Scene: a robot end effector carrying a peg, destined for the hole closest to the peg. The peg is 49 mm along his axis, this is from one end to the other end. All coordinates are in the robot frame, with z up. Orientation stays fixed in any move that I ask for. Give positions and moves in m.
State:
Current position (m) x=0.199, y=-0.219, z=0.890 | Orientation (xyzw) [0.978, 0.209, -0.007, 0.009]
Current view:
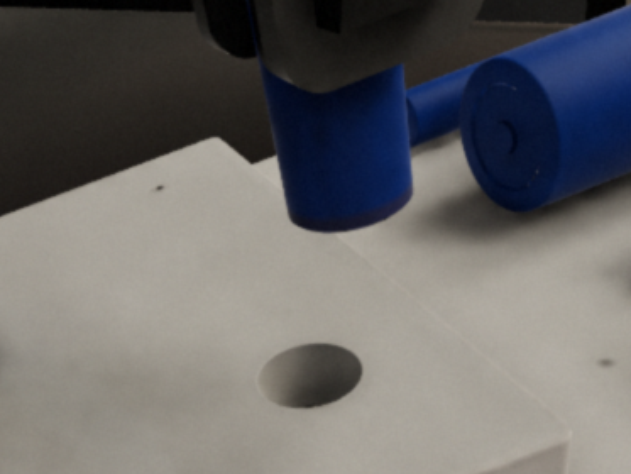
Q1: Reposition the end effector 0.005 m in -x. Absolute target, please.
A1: x=0.194, y=-0.219, z=0.890

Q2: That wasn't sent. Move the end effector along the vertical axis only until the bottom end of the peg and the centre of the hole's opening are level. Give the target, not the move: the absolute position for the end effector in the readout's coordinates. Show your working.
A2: Now at x=0.199, y=-0.219, z=0.890
Move by x=0.000, y=0.000, z=-0.030
x: 0.199 + 0.000 = 0.199
y: -0.219 + 0.000 = -0.219
z: 0.890 - 0.030 = 0.860
Final answer: x=0.199, y=-0.219, z=0.860

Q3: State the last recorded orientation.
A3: [0.978, 0.209, -0.007, 0.009]
